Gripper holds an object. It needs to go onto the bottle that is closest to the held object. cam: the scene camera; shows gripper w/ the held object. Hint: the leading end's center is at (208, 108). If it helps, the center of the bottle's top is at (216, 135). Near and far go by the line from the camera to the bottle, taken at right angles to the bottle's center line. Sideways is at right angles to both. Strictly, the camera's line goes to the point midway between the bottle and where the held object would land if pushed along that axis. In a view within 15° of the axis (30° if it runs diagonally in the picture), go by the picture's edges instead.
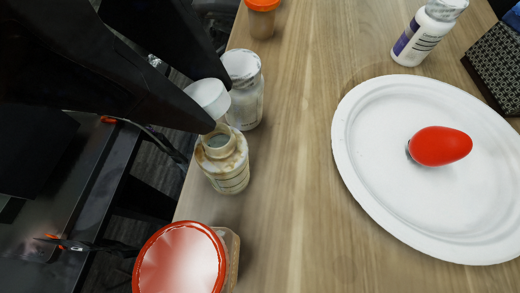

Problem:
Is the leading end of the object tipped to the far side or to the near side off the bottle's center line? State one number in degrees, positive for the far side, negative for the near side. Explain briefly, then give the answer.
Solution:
If it were straight, the object would be seen about 38° from end-on
It's seen about 57° from end-on
Its upper end leans 57 - 38 = 19° to the far side, so its leading end points to the near side
Answer: -19

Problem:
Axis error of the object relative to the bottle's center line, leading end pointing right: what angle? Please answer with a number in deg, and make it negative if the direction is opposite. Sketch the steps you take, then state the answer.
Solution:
Leading end at (208, 108)
10 mm back along its center line: (199, 93)
If it were straight, that would be at (204, 96)
The difference has a component of 3.6 px left
At about 1.97 px/mm, that's 3.6 / 1.97 = 1.8 mm
Its upper end leans asin(1.8 / 10) = 10° that way, so its leading end points right
Answer: 10
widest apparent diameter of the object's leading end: 49 px
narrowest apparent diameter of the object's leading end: 28 px
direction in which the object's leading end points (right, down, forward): [0.25, 0.61, 0.75]
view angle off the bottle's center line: 31°
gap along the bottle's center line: 30.4 mm
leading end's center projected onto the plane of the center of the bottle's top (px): (217, 134)
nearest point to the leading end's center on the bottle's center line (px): (207, 108)
